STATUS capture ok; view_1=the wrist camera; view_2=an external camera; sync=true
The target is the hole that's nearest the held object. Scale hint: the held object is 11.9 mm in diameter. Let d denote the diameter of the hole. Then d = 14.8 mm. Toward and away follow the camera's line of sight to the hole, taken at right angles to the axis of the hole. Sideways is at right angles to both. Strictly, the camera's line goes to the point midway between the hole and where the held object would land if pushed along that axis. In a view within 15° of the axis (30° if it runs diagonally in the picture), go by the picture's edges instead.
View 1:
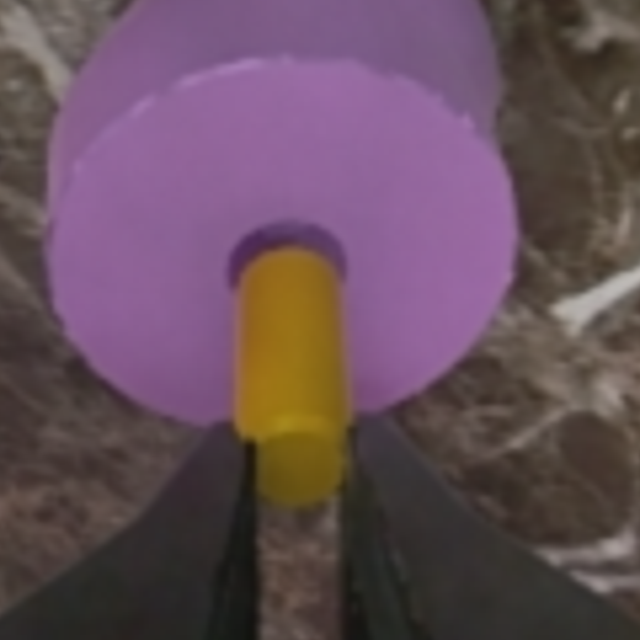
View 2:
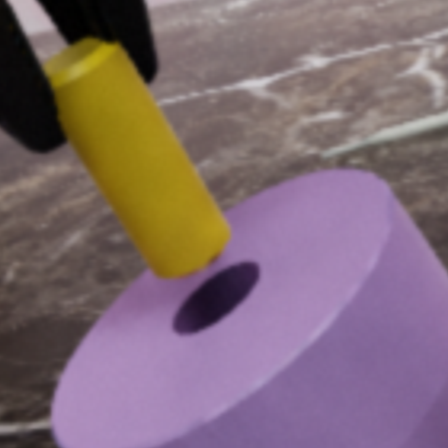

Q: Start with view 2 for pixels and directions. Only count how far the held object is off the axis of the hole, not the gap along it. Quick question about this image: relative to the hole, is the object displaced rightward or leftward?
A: It's displaced rightward.
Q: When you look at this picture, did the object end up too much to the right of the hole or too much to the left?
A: right
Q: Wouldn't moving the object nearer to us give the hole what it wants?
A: No
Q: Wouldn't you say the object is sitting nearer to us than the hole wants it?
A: Yes
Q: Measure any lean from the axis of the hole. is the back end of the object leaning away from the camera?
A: no
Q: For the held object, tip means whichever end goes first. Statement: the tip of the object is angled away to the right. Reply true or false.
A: false
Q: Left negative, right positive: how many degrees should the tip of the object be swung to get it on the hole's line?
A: 5.6°
